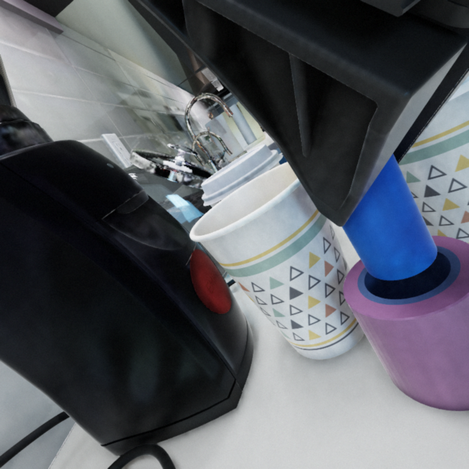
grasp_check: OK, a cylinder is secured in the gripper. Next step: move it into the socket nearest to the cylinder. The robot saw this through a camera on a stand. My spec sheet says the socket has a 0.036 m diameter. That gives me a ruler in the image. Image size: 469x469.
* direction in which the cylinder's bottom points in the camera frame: [0.56, 0.77, 0.31]
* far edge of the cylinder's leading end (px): x=391, y=241
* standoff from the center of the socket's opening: 7 mm
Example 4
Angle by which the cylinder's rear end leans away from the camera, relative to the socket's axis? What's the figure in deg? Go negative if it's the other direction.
-3
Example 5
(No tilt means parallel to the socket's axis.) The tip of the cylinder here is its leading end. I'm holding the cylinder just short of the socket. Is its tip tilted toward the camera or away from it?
Away from the camera.
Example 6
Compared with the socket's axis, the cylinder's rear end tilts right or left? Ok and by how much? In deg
1 degree left
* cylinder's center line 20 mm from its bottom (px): x=382, y=224
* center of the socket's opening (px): x=403, y=272
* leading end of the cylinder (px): x=399, y=258
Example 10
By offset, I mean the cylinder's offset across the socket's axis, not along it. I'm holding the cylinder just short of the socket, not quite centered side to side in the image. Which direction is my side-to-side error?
Rightward.
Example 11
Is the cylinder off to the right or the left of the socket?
It's off to the right.
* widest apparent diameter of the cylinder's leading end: 73 px
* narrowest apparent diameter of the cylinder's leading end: 40 px
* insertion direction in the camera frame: [0.53, 0.80, 0.27]
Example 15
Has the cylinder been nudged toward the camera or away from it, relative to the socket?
Away from it
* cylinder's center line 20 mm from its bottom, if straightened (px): x=382, y=222
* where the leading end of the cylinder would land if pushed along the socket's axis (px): x=405, y=270
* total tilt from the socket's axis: 3 degrees
